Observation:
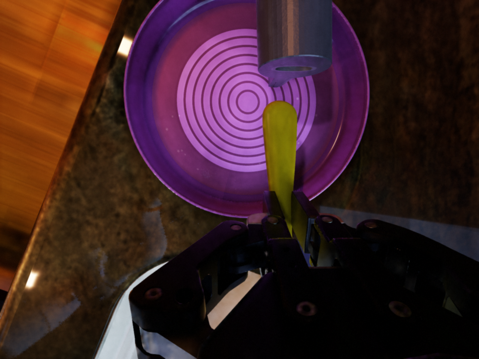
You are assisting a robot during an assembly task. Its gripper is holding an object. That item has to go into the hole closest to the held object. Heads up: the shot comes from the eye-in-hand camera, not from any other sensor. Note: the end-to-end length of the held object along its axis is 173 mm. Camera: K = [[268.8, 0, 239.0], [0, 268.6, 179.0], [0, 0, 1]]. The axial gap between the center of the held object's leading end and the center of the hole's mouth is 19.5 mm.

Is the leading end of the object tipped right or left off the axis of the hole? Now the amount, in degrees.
0°
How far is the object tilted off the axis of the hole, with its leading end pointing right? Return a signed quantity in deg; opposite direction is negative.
0
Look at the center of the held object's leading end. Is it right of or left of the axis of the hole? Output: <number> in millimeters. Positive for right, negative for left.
-9.6
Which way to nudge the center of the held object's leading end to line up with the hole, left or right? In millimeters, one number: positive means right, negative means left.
9.6
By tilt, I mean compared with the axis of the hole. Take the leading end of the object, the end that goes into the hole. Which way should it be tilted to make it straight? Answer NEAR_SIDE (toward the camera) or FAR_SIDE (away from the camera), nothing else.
NEAR_SIDE
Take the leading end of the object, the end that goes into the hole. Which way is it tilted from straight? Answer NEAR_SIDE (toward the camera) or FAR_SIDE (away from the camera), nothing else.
FAR_SIDE
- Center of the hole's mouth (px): [293, 68]
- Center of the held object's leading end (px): [279, 100]
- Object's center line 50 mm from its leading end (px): [280, 176]
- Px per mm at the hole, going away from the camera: 0.5
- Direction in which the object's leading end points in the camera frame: [-0.01, -1.00, 0.02]
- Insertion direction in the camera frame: [-0.03, -0.99, -0.10]
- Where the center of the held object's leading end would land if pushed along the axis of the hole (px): [278, 70]
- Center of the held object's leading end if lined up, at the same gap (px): [294, 99]
